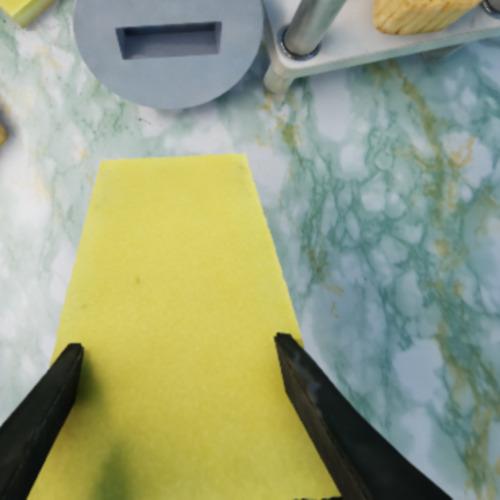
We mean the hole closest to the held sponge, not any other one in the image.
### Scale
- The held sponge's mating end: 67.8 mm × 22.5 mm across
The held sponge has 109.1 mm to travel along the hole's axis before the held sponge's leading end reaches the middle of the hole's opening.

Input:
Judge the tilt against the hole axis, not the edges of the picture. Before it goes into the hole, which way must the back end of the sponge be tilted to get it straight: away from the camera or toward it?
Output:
The back end must be tilted 13° away from the camera.
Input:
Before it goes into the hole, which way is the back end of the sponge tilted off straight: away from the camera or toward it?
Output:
The back end is tilted 13° toward the camera.
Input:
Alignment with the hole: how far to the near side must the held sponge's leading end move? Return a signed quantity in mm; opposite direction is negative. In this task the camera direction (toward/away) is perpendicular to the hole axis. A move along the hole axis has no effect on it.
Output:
-0.2
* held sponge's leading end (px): (174, 172)
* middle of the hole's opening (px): (170, 41)
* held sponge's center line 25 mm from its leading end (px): (176, 211)
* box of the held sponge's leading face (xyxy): [101, 152, 245, 191]
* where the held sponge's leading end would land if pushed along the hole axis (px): (169, 41)
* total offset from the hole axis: 0.6 mm
